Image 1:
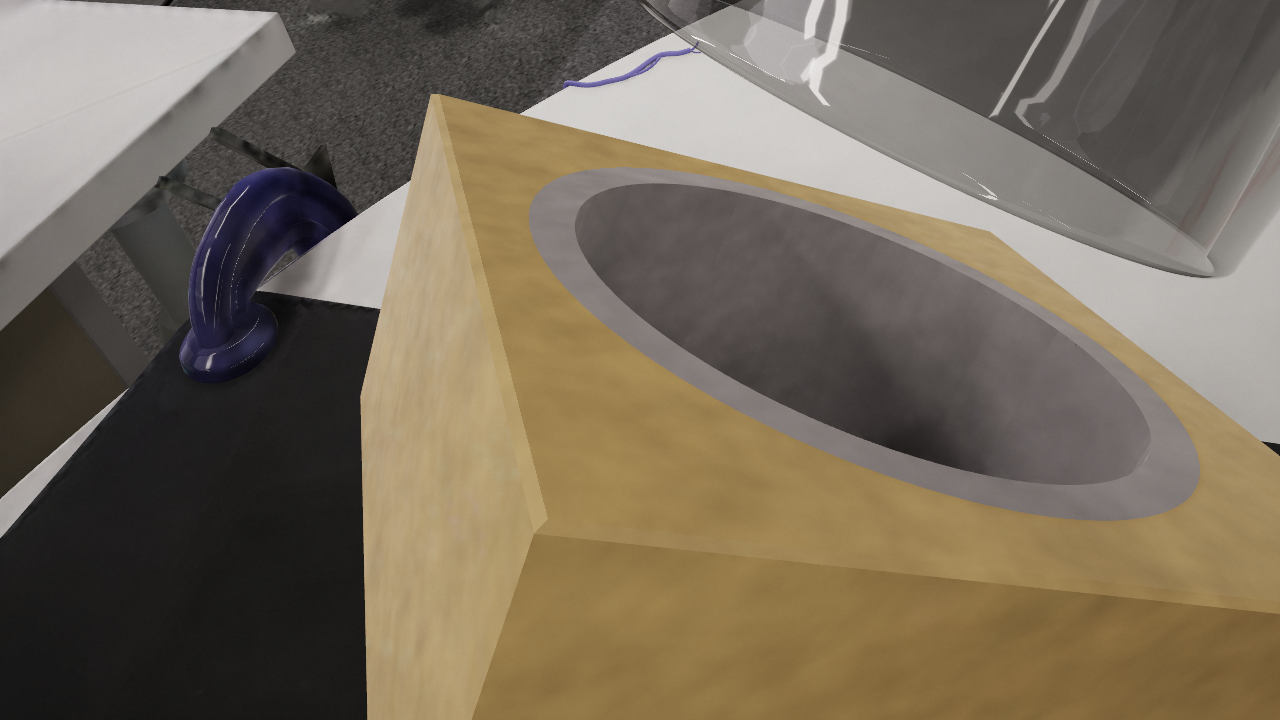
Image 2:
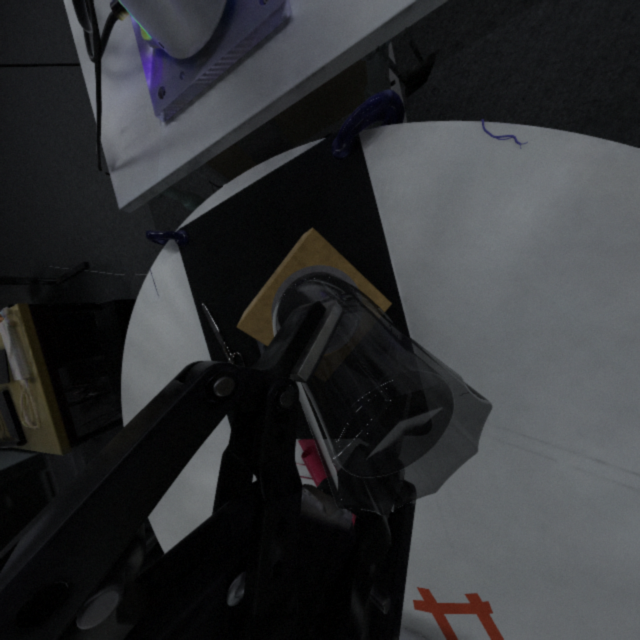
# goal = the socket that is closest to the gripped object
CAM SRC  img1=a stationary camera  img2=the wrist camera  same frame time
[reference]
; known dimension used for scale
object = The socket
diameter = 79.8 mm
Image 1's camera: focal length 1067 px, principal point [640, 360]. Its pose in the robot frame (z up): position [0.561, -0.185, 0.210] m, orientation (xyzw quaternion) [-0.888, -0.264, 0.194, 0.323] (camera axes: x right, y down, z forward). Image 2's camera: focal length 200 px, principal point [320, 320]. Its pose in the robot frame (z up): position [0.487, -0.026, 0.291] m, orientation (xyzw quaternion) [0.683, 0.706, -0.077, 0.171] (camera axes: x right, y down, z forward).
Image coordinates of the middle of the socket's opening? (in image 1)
[859, 306]
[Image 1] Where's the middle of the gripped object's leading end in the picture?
[917, 116]
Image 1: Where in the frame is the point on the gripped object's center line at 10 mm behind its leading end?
[960, 37]
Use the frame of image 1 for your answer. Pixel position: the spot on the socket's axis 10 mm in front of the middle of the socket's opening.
[889, 239]
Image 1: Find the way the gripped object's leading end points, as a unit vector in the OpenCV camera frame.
[-0.39, 0.83, 0.41]
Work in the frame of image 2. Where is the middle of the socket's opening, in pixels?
[319, 313]
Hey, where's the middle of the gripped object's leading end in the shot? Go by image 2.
[319, 320]
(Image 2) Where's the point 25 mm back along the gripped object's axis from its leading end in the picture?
[328, 332]
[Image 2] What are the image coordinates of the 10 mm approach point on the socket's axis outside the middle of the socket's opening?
[321, 316]
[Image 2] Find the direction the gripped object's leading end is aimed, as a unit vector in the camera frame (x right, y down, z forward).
[-0.27, -0.36, 0.89]
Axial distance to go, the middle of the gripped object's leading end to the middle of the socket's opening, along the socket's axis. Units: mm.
26.5 mm
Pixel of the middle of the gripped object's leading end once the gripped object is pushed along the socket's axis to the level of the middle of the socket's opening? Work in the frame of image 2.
[313, 312]
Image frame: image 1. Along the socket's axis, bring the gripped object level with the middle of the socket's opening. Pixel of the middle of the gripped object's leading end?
[833, 309]
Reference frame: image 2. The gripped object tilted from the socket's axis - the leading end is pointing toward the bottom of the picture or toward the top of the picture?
Up
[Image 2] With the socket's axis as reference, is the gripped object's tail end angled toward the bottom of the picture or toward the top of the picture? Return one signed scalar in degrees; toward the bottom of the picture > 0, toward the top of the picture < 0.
4
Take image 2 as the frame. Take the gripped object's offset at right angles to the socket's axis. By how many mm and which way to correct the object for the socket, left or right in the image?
6.1 mm right
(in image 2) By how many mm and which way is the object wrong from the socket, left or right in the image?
6.1 mm left
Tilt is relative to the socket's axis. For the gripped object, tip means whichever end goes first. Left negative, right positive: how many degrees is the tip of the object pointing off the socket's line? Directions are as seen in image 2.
-3°
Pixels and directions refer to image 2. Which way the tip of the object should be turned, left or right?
It should be turned to the right.
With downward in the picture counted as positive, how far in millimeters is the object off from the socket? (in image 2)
-1.2 mm
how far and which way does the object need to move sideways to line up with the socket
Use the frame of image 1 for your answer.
2.9 mm right
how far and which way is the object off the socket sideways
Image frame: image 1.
2.9 mm left
